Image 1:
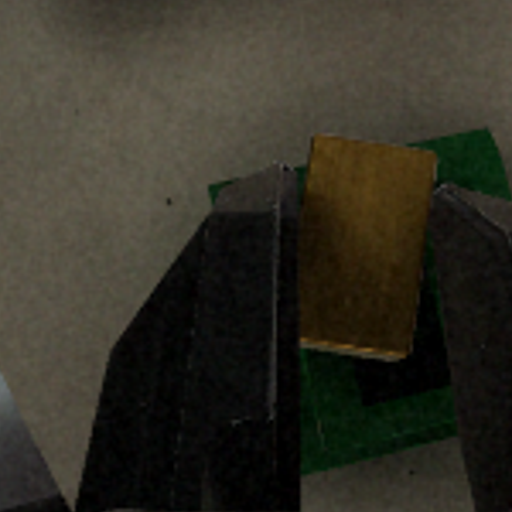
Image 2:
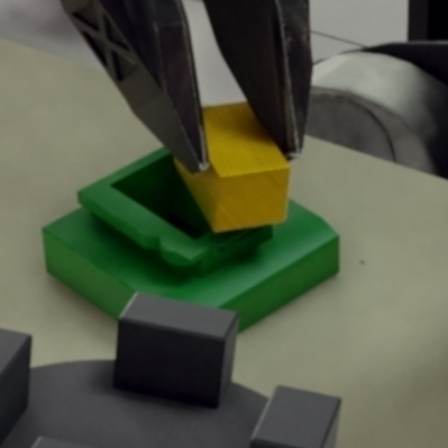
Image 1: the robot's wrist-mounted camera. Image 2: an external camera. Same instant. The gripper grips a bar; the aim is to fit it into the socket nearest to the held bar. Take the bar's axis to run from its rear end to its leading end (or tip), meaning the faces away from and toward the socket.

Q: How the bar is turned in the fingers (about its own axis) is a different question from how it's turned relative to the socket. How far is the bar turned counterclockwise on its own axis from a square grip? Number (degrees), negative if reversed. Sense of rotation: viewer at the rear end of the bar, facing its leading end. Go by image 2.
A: -9
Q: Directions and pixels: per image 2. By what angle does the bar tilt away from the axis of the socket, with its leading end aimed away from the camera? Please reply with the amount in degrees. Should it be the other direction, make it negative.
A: 0
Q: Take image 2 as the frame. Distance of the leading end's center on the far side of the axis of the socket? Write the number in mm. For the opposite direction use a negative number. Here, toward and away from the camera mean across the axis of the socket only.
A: -2.7
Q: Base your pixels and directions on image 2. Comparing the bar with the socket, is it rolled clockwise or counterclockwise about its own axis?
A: Clockwise
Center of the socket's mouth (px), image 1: [404, 309]
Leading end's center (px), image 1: [353, 259]
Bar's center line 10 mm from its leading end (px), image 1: [358, 247]
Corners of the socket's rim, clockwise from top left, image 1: [320, 226], [440, 200], [486, 388], [365, 421]
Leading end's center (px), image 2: [228, 193]
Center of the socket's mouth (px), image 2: [182, 194]
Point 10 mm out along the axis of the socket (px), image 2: [180, 155]
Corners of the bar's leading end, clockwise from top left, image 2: [172, 164], [242, 154], [286, 223], [213, 235]
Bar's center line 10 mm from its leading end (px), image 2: [232, 153]
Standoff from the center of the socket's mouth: 1.7 mm
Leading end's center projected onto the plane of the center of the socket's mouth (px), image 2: [228, 200]
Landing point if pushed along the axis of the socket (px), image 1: [351, 260]
